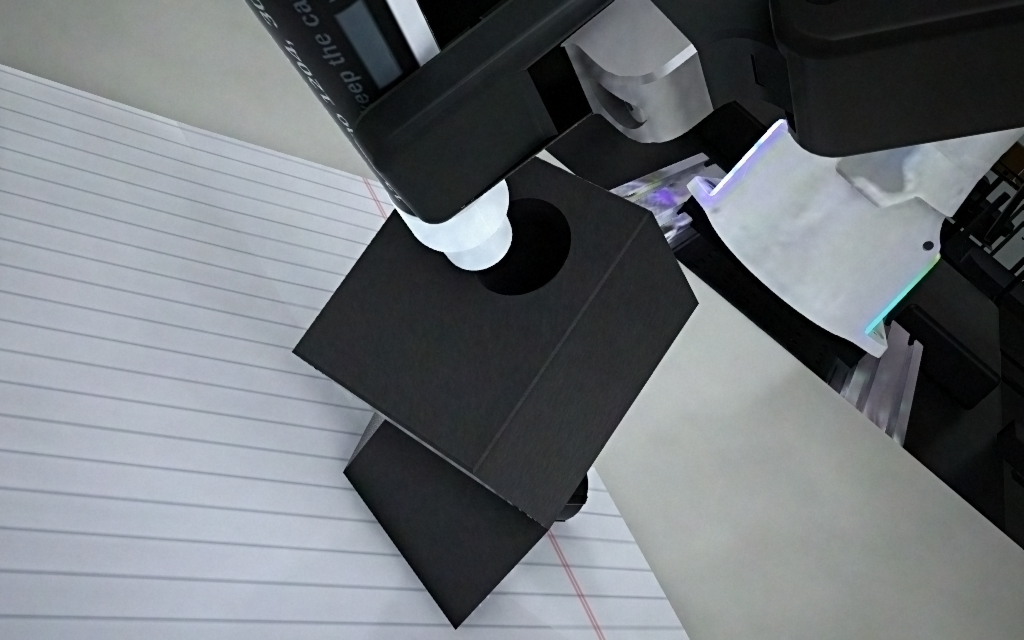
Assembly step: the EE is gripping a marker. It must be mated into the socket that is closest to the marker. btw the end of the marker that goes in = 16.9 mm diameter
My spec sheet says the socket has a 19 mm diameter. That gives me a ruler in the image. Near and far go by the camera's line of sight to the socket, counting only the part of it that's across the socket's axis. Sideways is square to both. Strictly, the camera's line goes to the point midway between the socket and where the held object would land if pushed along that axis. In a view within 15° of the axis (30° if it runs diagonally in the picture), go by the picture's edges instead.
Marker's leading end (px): (477, 238)
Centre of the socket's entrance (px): (519, 246)
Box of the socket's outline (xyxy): [469, 198, 571, 295]
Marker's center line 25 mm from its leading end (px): (435, 166)
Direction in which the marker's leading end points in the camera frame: [0.23, 0.36, 0.90]
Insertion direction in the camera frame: [0.34, 0.38, 0.86]

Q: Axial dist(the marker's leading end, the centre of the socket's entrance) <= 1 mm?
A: No
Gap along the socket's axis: 9.8 mm
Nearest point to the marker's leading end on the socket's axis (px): (499, 220)
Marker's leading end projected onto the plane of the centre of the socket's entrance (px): (498, 262)
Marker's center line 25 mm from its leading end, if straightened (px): (417, 164)

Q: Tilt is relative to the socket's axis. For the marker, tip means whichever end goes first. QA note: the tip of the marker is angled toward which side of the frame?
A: Left

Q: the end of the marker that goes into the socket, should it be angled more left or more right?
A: right

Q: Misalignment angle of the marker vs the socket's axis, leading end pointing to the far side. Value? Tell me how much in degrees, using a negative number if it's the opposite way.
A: 6

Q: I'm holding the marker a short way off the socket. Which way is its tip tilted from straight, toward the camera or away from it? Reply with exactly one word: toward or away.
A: away

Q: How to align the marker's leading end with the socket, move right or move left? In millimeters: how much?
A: 4.8 mm right

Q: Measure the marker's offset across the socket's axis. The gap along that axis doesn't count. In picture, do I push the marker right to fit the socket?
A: Yes
